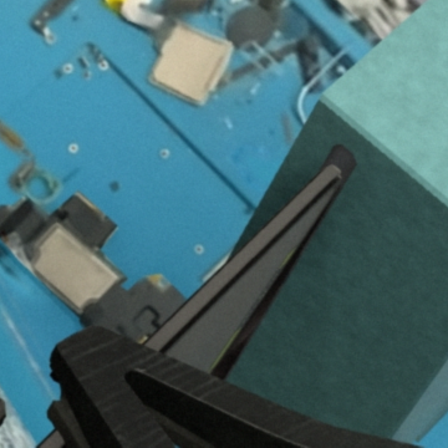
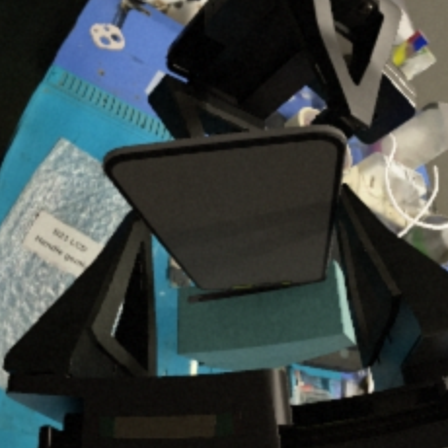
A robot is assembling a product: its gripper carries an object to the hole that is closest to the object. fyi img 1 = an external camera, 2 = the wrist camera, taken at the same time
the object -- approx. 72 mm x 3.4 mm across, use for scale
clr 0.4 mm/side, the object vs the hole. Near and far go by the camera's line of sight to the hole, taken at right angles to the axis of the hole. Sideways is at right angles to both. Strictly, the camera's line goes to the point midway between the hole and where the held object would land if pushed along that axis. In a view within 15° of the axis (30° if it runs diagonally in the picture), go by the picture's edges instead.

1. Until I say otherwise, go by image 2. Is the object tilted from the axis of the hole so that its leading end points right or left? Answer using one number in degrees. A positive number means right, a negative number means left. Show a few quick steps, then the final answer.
Leading end at (262, 284)
50 mm back along its center line: (252, 256)
If it were straight, that would be at (225, 253)
The difference has a component of 25.9 px right
At about 2.02 px/mm, that's 25.9 / 2.02 = 12.8 mm
Its back end leans asin(12.8 / 50) = 15° that way, so its leading end points left
Answer: -15
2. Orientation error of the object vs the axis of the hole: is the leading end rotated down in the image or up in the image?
up
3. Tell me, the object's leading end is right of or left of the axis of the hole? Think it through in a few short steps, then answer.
Leading end at (262, 284), hole at (253, 289)
Gap along the axis ≈ 7.9 mm
Pushed straight in, it lands at (266, 288)
Its miss has a component of 13.2 px right
Scale that way ≈ 1.63 px/mm
Offset = 13.2 / 1.63 = 8.1 mm
Answer: right
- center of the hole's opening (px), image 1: (263, 292)
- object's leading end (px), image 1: (255, 293)
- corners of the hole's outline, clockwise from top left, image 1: (323, 167), (342, 183), (209, 404), (192, 389)
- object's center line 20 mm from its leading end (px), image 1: (206, 342)
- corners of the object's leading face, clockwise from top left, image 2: (207, 285), (316, 276), (317, 282), (207, 291)
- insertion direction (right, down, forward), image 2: [0.37, 0.53, 0.76]
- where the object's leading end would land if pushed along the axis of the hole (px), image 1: (280, 269)
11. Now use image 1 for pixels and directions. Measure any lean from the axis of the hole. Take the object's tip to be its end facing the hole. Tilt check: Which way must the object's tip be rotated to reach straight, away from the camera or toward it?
The tip must be rotated 15° toward the camera.
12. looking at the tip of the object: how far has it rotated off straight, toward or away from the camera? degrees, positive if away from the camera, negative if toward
+15°
